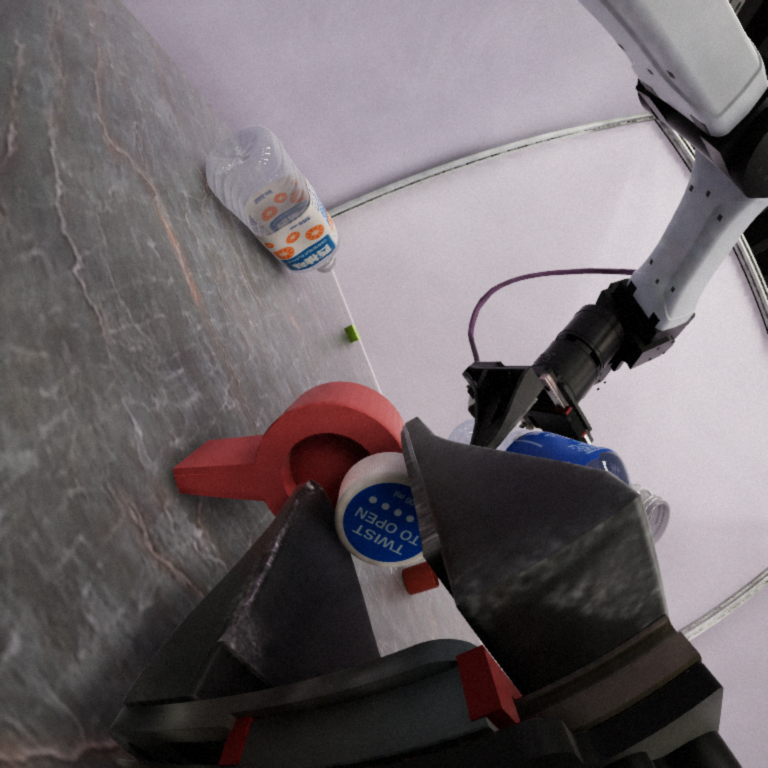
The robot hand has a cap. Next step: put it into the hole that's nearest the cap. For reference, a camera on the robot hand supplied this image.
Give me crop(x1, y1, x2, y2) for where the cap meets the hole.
crop(190, 270, 600, 680)
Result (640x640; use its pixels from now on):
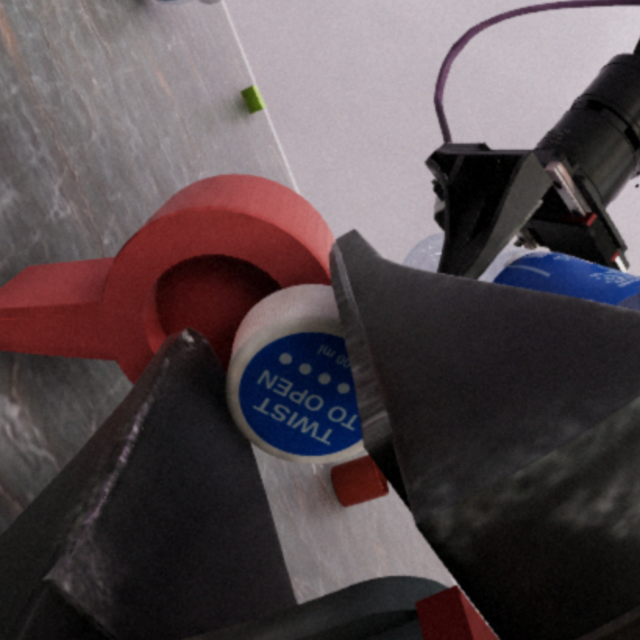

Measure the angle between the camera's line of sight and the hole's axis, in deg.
28°

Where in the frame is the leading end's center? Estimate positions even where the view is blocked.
(312, 357)

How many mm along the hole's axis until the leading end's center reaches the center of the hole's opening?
6.0 mm

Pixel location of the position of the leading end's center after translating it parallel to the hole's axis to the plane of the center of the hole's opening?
(312, 343)

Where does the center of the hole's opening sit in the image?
(219, 327)

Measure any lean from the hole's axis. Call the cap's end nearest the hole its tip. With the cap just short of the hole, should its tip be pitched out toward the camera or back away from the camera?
Out toward the camera

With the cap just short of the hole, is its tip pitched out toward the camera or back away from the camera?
Back away from the camera

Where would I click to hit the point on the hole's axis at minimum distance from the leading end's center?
(214, 341)
